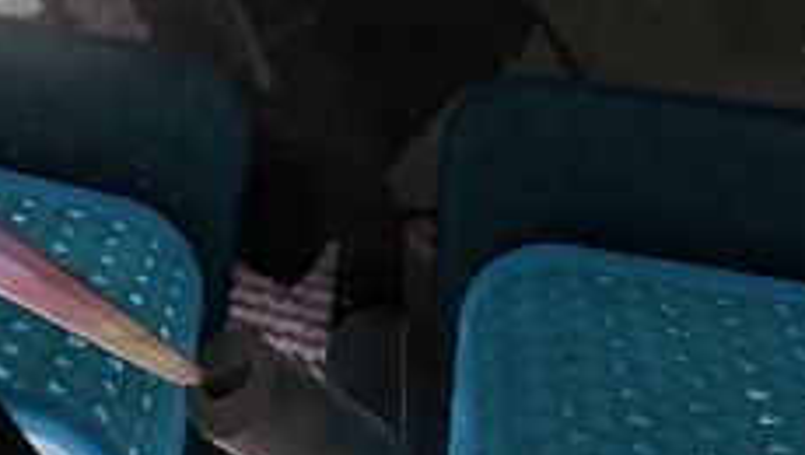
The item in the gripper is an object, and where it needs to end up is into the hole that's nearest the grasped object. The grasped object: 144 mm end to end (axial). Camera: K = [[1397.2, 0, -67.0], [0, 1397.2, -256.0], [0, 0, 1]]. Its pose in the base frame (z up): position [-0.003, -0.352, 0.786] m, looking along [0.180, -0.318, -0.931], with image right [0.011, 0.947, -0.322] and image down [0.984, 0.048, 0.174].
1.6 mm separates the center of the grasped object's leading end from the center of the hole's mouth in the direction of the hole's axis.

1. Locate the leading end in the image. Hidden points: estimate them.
(196,381)
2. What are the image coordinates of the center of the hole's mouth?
(228,382)
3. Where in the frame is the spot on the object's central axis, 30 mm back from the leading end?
(45,286)
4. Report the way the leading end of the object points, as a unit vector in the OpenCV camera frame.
[0.70, 0.58, 0.42]
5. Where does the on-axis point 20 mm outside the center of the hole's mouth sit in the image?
(132,318)
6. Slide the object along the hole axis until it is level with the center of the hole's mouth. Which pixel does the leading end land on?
(203,386)
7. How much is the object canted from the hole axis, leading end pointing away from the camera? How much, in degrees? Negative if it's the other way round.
0
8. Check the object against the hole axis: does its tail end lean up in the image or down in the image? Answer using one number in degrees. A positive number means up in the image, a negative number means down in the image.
-1
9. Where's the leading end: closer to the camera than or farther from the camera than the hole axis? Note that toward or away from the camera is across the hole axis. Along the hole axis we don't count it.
farther
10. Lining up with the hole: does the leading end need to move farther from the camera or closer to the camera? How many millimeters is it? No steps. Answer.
closer, 3 mm
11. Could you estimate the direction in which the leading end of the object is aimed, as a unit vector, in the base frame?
[0.65, 0.56, -0.51]
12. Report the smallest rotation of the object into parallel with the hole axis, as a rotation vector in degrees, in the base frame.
[0, 0, -1]
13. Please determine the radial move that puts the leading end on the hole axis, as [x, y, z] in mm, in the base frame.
[-2.0, 3.4, 1.1]
